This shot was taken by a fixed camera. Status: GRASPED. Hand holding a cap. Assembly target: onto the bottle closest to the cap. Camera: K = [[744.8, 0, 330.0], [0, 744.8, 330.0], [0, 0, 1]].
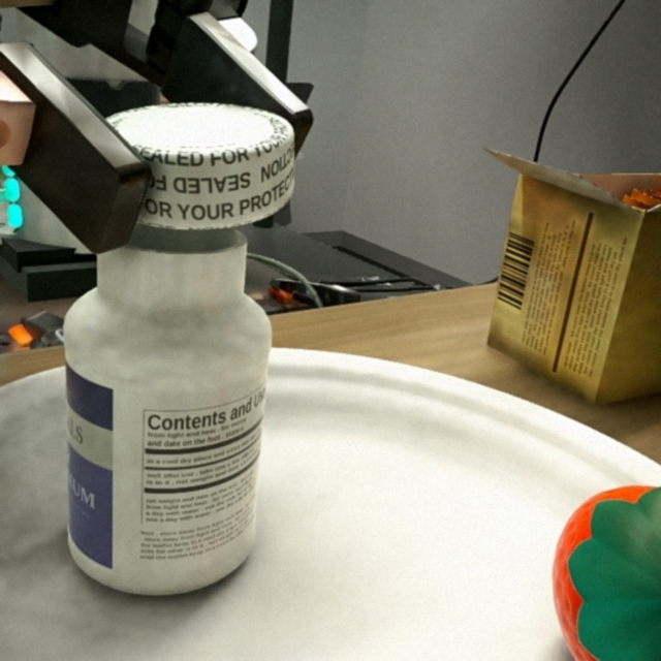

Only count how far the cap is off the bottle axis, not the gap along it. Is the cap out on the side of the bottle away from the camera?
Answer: No
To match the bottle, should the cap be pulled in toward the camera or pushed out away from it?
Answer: Pushed out
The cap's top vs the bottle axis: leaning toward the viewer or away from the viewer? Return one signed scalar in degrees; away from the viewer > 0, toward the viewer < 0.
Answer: -8.2
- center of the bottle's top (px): (173, 233)
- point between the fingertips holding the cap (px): (221, 186)
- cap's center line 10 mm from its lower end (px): (197, 150)
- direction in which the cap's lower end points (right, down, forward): [-0.03, 0.87, 0.50]
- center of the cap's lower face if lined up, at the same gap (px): (175, 191)
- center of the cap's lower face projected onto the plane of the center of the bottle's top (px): (197, 239)
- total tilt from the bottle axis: 9.9°
